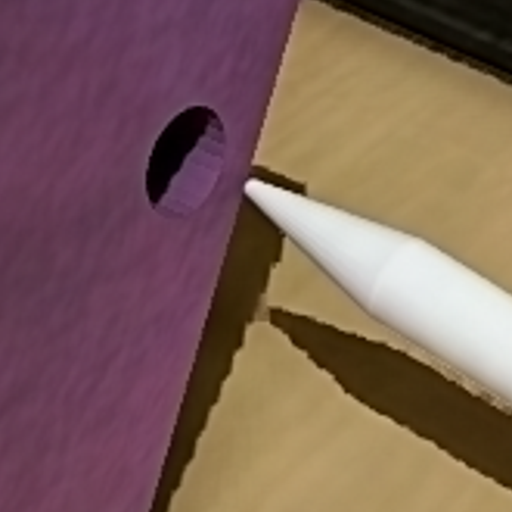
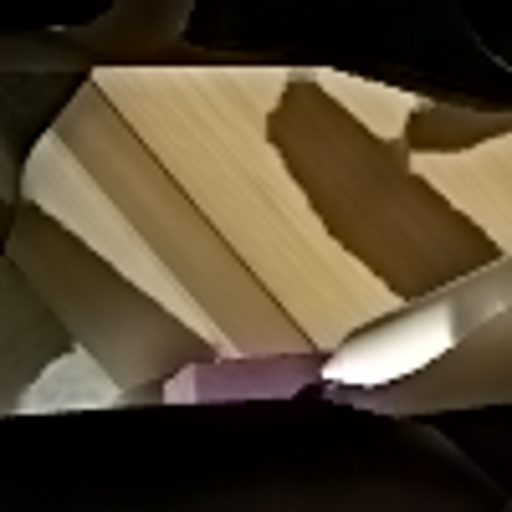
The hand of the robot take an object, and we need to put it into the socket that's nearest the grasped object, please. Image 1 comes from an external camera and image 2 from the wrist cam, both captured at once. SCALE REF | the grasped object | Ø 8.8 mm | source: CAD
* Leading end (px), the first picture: [247, 185]
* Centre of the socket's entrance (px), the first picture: [187, 163]
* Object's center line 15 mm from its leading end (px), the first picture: [380, 268]
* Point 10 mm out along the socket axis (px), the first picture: [283, 203]
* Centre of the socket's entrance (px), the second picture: [320, 415]
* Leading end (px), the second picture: [324, 373]
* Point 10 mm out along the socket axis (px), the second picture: [335, 410]
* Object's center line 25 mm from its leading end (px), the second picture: [390, 345]
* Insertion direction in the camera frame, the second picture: [-0.33, 0.23, 0.92]
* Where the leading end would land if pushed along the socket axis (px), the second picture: [321, 374]
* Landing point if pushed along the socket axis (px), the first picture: [226, 176]
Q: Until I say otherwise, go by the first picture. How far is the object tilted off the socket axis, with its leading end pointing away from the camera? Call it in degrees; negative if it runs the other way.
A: -5
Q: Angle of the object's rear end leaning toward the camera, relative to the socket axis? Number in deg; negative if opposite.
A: -5
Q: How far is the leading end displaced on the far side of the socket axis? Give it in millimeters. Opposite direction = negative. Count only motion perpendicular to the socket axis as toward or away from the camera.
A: 6
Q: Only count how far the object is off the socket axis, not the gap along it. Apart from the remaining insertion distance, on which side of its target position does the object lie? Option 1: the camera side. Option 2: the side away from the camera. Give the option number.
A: 2
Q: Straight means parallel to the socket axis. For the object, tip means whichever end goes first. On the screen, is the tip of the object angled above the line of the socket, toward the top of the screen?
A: Yes
